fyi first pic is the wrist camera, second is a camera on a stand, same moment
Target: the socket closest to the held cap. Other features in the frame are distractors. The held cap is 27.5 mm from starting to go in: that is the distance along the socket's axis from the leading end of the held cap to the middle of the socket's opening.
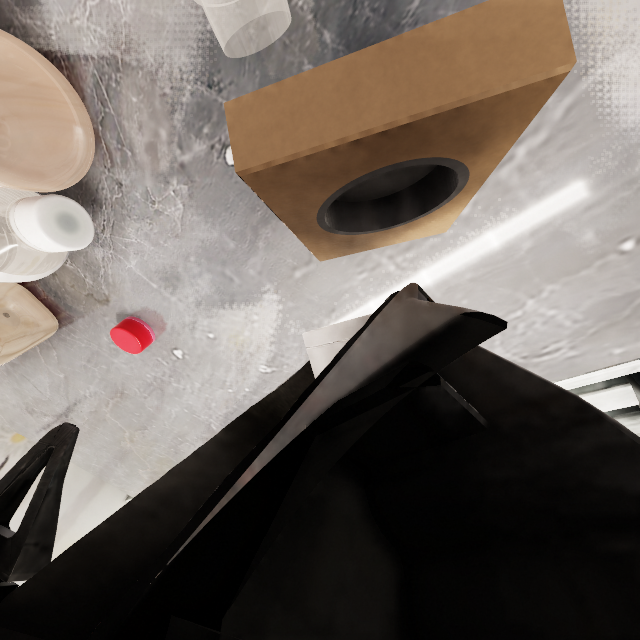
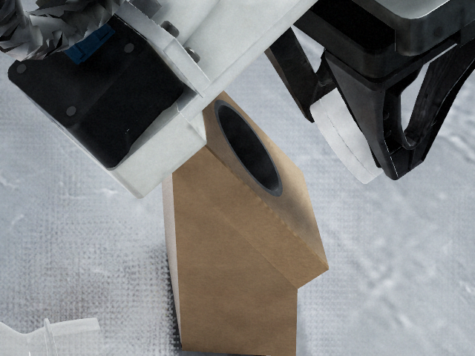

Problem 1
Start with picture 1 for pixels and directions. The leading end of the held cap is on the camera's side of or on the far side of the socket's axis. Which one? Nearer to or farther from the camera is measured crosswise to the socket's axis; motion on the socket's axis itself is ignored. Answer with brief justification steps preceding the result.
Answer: Picture 1: leading end at (352, 319), socket at (387, 205)
Picture 2: leading end at (338, 145), socket at (248, 147)
Let g be the gap along the axis, d the offset away from picture 1's camera, and s the offset to the right in picture 1
s ≈ -15.3 mm
In picture 1 it looks 27.8 mm out along the axis: 0.93 g + 0.37 d + 0.04 s = 27.8
In picture 2 it looks 15.2 mm across the axis (down is positive): 0.8 d - 0.59 s = 15.2
Solving: g = 27.5 mm, d = 7.7 mm
Answer: Far side

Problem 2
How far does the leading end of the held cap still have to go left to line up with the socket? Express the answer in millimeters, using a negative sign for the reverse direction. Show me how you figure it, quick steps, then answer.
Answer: Leading end at (352, 319), socket at (387, 205)
Gap along the axis ≈ 27.5 mm
Pushed straight in, it lands at (335, 230)
Its miss has a component of 55.4 px left
Scale that way ≈ 3.63 px/mm
Offset = 55.4 / 3.63 = 15.3 mm
Answer: -15.3

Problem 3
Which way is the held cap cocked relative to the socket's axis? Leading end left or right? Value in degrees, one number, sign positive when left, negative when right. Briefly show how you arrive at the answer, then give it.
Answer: Leading end at (352, 319)
10 mm back along its center line: (361, 352)
If it were straight, that would be at (358, 353)
The difference has a component of 3.0 px right
At about 3.39 px/mm, that's 3.0 / 3.39 = 0.9 mm
Its tail end leans asin(0.9 / 10) = 5° that way, so its leading end points left
Answer: 5
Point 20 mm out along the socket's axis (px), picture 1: (402, 280)
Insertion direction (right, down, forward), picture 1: [-0.18, -0.98, 0.04]
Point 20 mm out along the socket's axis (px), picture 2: (297, 115)
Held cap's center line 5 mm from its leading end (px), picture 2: (350, 136)
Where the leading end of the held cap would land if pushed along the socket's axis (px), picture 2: (269, 190)

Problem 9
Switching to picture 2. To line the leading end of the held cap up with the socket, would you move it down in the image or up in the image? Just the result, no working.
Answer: Up

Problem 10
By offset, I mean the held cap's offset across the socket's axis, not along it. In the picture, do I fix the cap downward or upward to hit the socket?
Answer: Fix it upward in the picture.
